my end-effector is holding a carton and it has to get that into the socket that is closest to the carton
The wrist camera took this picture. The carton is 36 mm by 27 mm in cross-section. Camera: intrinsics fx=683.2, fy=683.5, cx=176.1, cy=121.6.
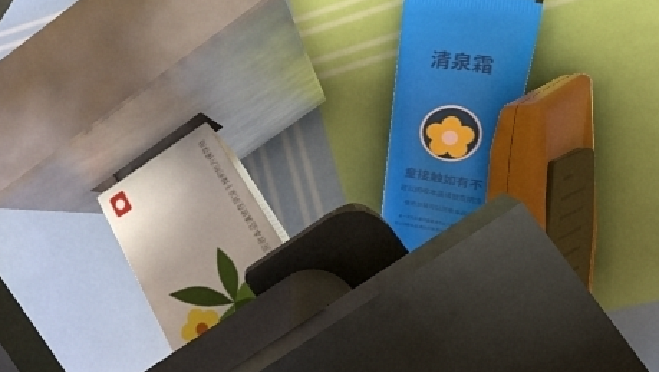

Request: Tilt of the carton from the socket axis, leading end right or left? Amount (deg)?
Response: 2 degrees right
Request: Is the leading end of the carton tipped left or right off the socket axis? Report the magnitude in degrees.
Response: 2 degrees right
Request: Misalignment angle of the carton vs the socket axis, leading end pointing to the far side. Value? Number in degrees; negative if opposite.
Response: 13
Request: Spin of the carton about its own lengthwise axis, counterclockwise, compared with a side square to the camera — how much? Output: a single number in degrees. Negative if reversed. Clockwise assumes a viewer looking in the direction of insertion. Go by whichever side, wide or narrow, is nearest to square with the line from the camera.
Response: 10
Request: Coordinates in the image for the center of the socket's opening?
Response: (160, 157)
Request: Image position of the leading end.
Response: (168, 173)
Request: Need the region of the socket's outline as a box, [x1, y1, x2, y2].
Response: [89, 112, 223, 195]
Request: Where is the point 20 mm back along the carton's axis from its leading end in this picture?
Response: (202, 232)
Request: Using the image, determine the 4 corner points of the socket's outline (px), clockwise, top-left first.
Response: (89, 191), (200, 112), (223, 127), (126, 195)
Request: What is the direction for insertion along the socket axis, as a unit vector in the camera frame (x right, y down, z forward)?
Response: [-0.52, -0.81, 0.28]
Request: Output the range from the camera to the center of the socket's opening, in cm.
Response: 19.5 cm
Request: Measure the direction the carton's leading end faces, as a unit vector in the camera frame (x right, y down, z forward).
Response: [-0.45, -0.75, 0.49]
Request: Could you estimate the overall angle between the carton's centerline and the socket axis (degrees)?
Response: 13
